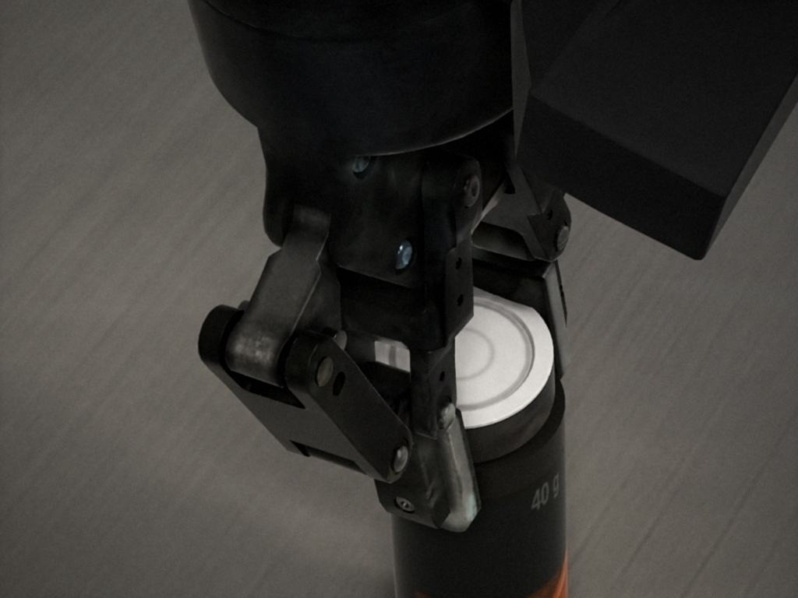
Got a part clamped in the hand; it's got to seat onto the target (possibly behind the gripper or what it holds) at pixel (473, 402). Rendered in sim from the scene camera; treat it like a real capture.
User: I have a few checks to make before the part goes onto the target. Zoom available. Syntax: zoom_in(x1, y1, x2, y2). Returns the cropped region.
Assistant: zoom_in(290, 250, 630, 590)
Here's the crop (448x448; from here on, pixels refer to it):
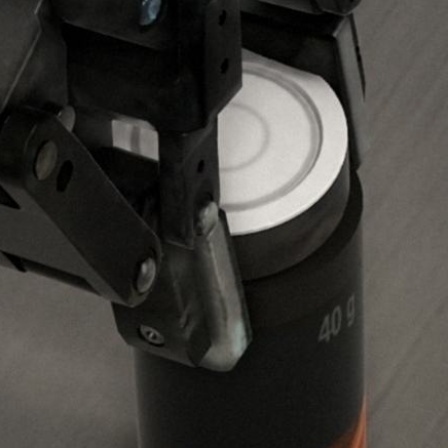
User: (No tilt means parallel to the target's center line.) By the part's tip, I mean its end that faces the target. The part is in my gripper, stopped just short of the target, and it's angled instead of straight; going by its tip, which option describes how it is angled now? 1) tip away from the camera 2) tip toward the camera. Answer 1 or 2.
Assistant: 1
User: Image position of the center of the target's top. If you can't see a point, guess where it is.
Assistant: (241, 200)
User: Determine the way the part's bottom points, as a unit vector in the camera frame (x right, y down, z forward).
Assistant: [0.06, 0.65, 0.76]
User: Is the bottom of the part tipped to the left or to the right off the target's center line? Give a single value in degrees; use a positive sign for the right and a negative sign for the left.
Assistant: 1
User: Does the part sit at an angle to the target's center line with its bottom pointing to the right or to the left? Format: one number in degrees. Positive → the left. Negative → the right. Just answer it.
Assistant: -1
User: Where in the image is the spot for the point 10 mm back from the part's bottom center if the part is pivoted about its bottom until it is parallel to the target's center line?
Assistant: (225, 143)
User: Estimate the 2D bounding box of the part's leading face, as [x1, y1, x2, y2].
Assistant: [106, 92, 349, 281]
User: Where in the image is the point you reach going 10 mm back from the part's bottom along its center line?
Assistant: (224, 147)
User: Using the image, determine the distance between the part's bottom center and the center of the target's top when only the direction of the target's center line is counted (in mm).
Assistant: 3 mm
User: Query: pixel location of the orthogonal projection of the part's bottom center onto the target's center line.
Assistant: (241, 187)
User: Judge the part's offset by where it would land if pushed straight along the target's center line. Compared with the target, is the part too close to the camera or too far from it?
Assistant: Too far
